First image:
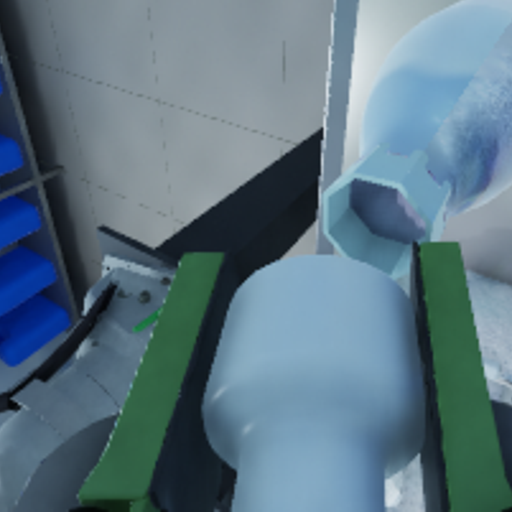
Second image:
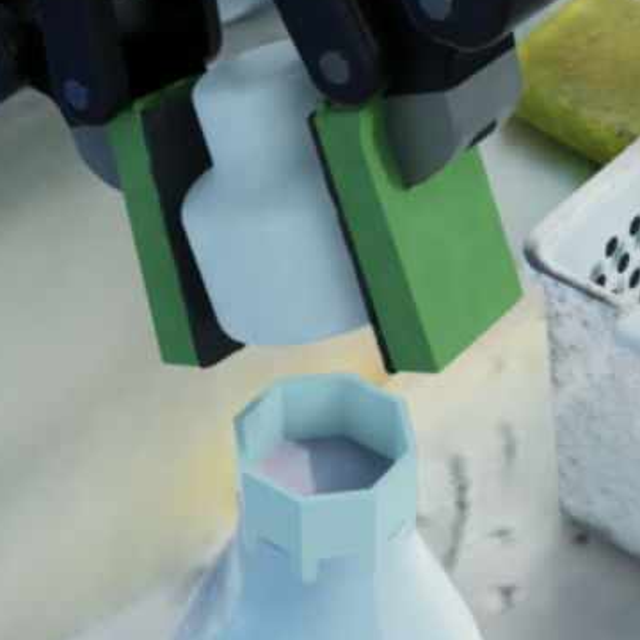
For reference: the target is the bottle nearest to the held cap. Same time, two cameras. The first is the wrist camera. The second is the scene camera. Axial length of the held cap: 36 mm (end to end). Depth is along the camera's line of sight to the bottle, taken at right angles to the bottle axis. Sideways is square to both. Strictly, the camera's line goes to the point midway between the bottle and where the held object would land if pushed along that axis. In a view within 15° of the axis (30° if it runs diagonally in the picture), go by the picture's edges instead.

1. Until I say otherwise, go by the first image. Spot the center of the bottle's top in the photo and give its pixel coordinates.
(373, 228)
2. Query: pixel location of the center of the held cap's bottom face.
(322, 320)
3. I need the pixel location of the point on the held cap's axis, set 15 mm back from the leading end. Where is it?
(317, 399)
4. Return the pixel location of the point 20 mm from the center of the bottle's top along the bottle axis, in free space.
(335, 282)
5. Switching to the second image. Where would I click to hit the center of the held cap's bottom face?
(334, 290)
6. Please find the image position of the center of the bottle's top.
(325, 434)
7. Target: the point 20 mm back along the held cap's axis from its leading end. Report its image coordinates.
(290, 168)
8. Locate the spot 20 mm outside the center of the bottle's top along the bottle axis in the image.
(324, 339)
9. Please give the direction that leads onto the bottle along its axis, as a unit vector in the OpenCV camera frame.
[0.06, 0.72, 0.69]
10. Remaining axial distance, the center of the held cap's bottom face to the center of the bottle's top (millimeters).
26.7 mm
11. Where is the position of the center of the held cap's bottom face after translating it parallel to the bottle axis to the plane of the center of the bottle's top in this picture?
(334, 419)
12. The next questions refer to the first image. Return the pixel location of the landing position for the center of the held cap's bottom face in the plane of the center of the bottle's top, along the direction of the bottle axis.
(375, 241)
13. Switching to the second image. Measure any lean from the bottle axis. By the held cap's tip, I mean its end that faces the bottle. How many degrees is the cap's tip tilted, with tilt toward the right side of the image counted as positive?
18°
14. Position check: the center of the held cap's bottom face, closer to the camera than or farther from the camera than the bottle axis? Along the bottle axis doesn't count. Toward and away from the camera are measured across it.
farther
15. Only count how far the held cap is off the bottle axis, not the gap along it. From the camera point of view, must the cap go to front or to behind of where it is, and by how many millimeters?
To front, 3.2 mm
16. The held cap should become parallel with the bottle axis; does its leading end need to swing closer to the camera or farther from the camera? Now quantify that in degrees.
17° farther
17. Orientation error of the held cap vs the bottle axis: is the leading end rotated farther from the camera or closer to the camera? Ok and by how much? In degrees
17° closer
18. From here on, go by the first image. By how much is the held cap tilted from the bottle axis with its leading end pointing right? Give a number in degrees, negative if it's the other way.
-23
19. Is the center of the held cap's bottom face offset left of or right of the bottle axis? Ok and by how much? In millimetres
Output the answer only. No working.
2.1 mm right
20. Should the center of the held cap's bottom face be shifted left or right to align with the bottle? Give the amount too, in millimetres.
2.1 mm left
